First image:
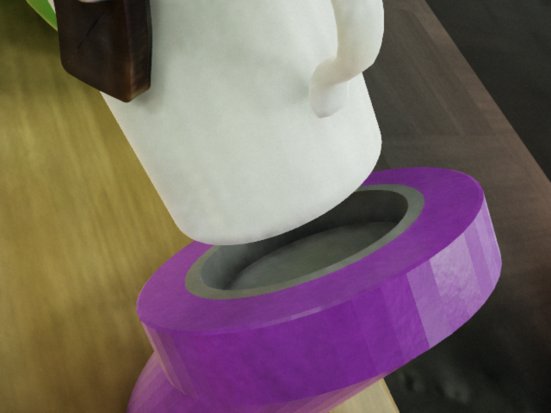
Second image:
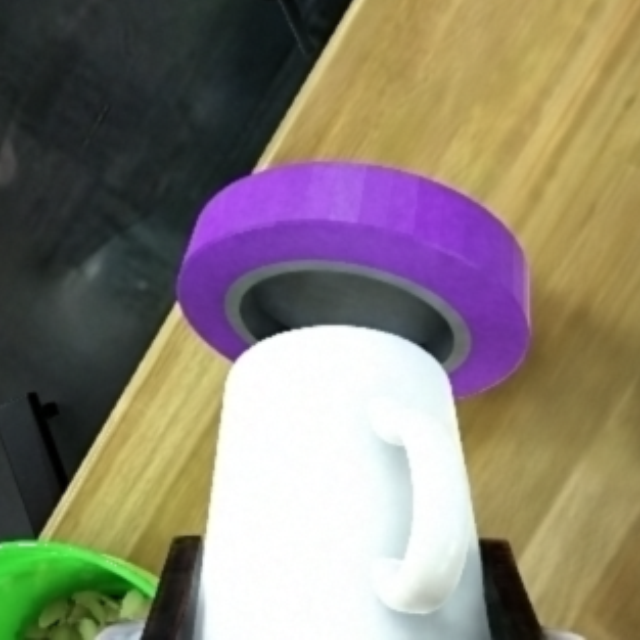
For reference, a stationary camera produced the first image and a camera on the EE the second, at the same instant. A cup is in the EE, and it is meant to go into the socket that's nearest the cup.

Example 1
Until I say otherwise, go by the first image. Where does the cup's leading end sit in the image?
[282, 188]
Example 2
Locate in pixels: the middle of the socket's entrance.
[302, 234]
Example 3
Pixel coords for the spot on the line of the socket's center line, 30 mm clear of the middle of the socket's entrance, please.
[269, 145]
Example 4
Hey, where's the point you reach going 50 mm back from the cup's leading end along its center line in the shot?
[216, 35]
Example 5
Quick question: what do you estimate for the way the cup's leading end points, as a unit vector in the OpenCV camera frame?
[0.37, 0.82, 0.43]
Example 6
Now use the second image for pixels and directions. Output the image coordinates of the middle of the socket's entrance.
[344, 330]
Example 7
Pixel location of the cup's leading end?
[337, 377]
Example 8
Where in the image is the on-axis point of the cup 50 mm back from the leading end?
[342, 546]
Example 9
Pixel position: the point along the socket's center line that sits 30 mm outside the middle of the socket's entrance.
[329, 419]
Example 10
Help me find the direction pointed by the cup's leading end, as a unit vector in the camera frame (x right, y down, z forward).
[0.04, -0.75, 0.66]
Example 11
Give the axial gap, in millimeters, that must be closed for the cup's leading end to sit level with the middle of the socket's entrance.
16.0 mm
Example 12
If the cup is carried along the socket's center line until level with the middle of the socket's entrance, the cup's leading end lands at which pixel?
[344, 332]
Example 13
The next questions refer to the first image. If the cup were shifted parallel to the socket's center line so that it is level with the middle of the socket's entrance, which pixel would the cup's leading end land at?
[299, 235]
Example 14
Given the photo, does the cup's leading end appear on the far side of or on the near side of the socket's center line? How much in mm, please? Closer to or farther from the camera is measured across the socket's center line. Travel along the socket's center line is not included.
Far side, 0.6 mm
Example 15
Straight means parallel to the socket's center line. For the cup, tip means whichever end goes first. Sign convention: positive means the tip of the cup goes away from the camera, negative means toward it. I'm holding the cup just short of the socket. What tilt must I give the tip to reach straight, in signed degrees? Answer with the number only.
-11
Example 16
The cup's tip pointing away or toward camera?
away
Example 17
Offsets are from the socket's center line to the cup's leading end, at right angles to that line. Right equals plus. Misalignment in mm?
-0.7 mm
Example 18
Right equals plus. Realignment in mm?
0.7 mm
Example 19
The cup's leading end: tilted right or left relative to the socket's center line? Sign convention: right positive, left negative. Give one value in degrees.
3
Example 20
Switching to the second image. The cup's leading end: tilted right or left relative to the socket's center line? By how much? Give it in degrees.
Left, 10 degrees
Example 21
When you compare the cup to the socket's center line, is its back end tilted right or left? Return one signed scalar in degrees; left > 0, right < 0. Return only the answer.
-10
